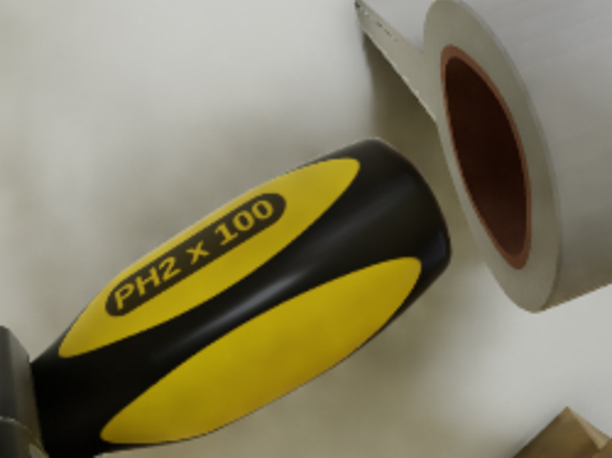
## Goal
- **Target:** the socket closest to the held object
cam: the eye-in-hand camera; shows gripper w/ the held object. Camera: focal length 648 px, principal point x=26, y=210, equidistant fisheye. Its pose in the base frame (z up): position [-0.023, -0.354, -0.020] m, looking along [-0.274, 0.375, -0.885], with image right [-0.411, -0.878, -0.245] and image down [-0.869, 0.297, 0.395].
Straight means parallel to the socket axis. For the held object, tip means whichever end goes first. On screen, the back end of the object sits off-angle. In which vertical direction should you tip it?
Up
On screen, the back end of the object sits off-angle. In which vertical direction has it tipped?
Down
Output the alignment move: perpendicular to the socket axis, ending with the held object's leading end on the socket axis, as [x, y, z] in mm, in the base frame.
[-0.8, 0.0, -6.6]
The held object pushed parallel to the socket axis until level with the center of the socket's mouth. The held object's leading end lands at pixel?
x=499, y=165
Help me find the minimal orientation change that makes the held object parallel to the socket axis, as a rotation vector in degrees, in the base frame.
[-11, 0, -11]
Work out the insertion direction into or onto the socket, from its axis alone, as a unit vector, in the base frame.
[0.00, -1.00, 0.00]
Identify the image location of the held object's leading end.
x=421, y=193
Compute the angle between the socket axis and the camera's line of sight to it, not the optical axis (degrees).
72.1
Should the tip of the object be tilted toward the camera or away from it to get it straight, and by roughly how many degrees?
Toward the camera, 5.1°
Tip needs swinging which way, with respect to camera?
Toward the camera.
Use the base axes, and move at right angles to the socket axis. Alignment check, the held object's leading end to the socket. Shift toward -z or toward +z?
-z
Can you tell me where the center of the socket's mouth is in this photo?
x=484, y=156
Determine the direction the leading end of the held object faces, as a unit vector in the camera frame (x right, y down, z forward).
[0.81, -0.52, -0.25]
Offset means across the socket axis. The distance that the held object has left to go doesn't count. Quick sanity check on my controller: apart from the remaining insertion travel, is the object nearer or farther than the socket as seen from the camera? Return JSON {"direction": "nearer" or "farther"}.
{"direction": "nearer"}
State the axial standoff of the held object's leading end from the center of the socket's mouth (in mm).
13.8
